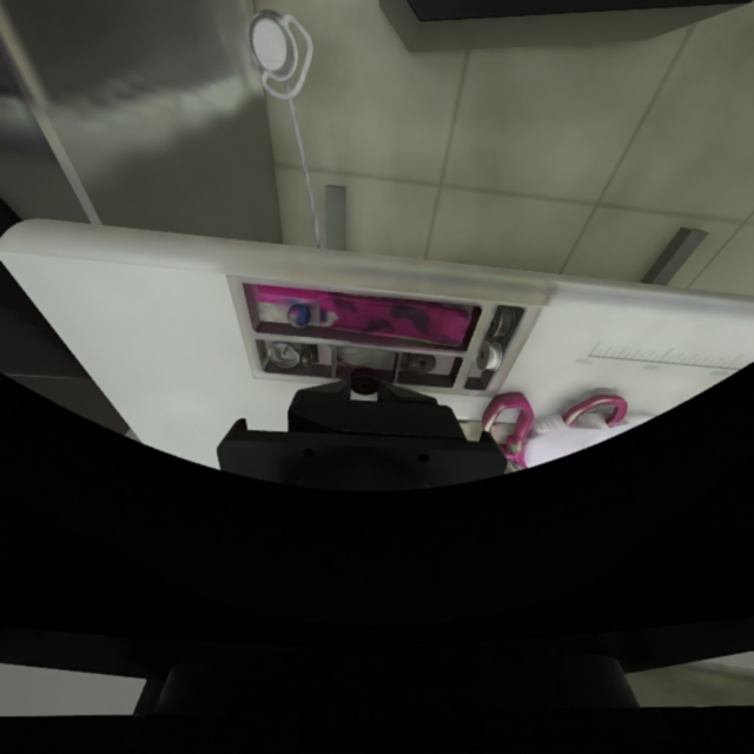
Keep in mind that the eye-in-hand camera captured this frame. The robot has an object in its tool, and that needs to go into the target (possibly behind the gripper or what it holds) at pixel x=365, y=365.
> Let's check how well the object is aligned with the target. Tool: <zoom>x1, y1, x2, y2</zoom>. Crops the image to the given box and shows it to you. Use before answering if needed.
<zoom>300, 320, 440, 460</zoom>
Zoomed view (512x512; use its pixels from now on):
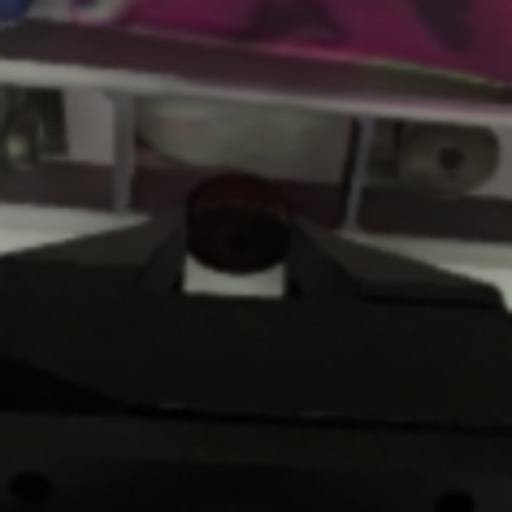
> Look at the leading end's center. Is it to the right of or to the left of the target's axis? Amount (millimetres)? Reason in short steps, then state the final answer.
Leading end at (239, 209), target at (239, 166)
Gap along the axis ≈ 3.6 mm
Pushed straight in, it lands at (240, 197)
Its miss has a component of 2.8 px right
Scale that way ≈ 5.15 px/mm
Offset = 2.8 / 5.15 = 0.5 mm
Answer: Right, 0.5 mm
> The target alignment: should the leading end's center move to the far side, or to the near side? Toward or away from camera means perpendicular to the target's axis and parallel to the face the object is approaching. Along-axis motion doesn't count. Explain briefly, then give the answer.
Leading end at (239, 209), target at (239, 166)
Gap along the axis ≈ 3.6 mm
Pushed straight in, it lands at (240, 197)
Its miss has a component of 30.6 px to the far side
Scale that way ≈ 3.96 px/mm
Offset = 30.6 / 3.96 = 7.7 mm
Answer: Near side
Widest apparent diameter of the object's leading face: 106 px
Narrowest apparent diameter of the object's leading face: 72 px
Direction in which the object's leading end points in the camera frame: [0.01, -0.73, 0.68]
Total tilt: 6°
